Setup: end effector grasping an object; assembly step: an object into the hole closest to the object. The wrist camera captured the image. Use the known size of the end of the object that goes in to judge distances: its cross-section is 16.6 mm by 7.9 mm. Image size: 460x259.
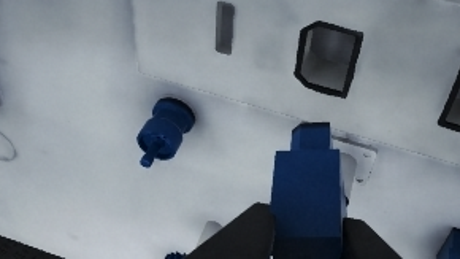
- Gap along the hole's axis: 29.1 mm
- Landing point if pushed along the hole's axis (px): (340, 62)
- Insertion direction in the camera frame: [0.28, -0.59, 0.76]
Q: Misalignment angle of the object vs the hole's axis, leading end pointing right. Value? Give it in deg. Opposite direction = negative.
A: -11
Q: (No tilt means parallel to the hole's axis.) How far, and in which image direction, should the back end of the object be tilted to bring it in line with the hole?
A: 11° to the left
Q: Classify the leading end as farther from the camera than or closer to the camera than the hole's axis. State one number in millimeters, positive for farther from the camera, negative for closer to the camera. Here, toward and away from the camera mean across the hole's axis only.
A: -0.8
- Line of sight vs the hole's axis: 41 deg
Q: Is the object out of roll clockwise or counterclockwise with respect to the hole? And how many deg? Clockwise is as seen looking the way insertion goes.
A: 15 deg counterclockwise
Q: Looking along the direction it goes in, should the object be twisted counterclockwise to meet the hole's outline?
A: No.
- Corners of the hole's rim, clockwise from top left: (308, 23), (356, 36), (342, 93), (298, 81)
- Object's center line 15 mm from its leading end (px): (312, 212)
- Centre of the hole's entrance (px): (325, 60)
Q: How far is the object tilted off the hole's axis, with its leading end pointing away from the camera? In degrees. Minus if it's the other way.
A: 2
